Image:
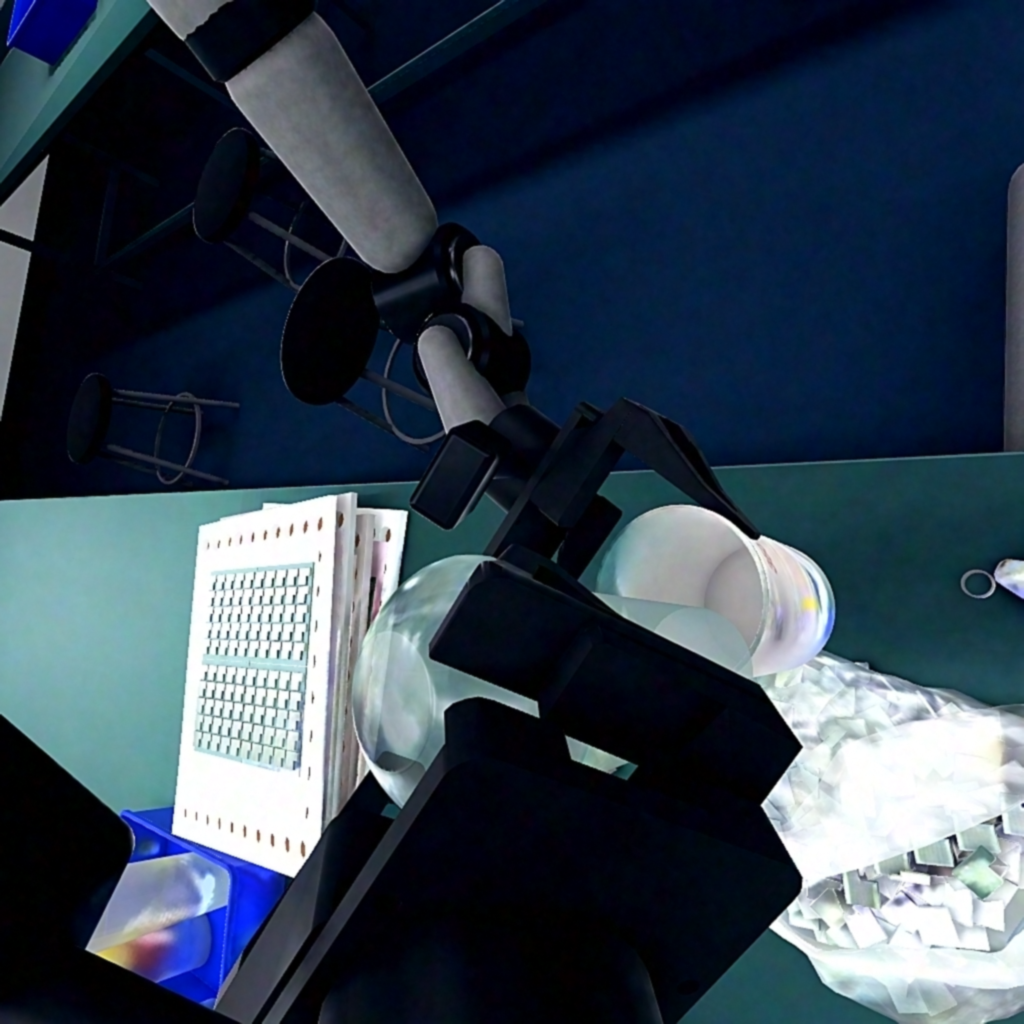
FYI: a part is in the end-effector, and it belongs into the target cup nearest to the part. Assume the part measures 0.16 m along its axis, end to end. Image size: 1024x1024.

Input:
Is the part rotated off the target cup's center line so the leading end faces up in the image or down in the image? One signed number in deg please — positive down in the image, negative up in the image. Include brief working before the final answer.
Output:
Leading end at [696, 667]
50 mm back along its center line: [628, 674]
If it were straight, that would be at [639, 670]
The difference has a component of 4.5 px down in the image
At about 2.68 px/mm, that's 4.5 / 2.68 = 1.7 mm
Its tail end leans asin(1.7 / 50) = 2° that way, so its leading end points up in the image
Answer: -2
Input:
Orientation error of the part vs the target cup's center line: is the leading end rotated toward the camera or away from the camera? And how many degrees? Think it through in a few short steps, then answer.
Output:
If it were straight, the part would be seen about 25° from end-on
It's seen about 31° from end-on
Its tail end leans 31 - 25 = 6° away from the camera, so its leading end points toward the camera
Answer: Toward, 6°
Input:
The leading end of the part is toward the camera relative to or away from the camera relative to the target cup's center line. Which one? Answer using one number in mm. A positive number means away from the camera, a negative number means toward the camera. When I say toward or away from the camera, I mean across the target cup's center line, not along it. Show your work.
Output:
Leading end at [696, 667], target cup at [673, 597]
Gap along the axis ≈ 9.1 mm
Pushed straight in, it lands at [705, 666]
Its miss has a component of 30.9 px toward the camera
Scale that way ≈ 2.04 px/mm
Offset = 30.9 / 2.04 = 15.1 mm
Answer: -15.1
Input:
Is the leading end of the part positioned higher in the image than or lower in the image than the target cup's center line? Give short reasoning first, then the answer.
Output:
Leading end at [696, 667], target cup at [673, 597]
Gap along the axis ≈ 9.1 mm
Pushed straight in, it lands at [705, 666]
Its miss has a component of 68.6 px down in the image
Scale that way ≈ 2.22 px/mm
Offset = 68.6 / 2.22 = 30.9 mm
Answer: Lower
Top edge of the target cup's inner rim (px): [672, 508]
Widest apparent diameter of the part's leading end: 125 px
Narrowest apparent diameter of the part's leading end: 105 px
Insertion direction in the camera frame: [0.64, 0.15, 0.75]
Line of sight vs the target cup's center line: 27°
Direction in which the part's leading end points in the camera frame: [0.71, 0.10, 0.69]
